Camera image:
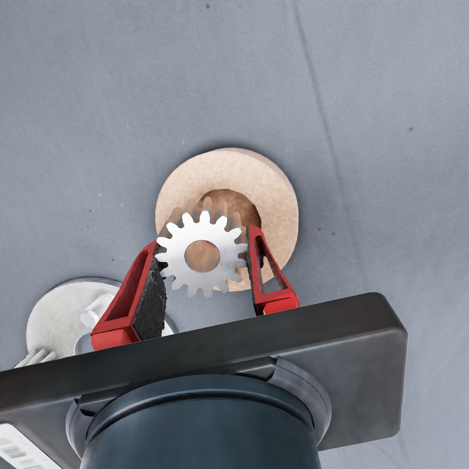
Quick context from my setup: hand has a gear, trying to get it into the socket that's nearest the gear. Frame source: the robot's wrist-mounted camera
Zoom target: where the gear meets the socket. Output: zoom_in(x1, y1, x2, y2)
zoom_in(130, 140, 290, 300)
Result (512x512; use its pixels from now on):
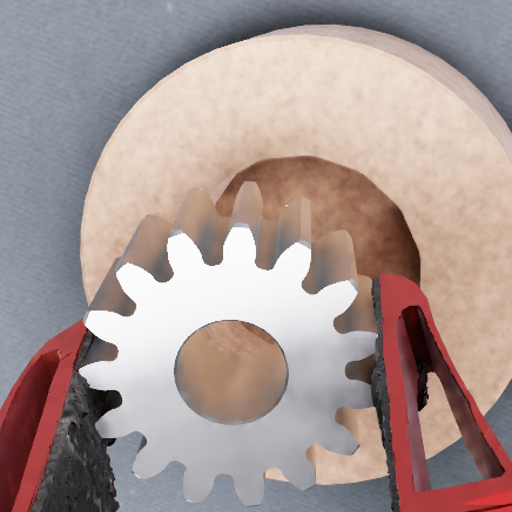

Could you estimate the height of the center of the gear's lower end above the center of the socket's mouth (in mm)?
31.0

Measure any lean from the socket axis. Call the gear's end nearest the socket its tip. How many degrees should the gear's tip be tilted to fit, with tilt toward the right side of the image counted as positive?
11.4°

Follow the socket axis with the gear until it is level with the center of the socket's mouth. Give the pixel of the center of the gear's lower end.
(283,259)

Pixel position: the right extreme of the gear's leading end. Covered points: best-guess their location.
(375,309)

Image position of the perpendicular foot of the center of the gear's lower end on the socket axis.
(262,328)

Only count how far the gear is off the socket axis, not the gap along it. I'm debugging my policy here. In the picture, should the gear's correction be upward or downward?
Downward

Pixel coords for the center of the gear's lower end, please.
(241,311)

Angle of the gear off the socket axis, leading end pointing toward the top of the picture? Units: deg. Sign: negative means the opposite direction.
1.4

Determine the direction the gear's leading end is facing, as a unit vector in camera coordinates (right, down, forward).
[-0.03, -0.33, 0.94]

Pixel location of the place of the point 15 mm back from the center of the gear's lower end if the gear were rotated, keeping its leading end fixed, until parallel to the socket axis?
(215,342)

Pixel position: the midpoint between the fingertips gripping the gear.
(233,302)

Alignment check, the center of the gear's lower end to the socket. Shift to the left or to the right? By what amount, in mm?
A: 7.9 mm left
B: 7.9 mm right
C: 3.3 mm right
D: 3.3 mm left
C

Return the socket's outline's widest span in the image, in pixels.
240

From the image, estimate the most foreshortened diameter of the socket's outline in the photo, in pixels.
225
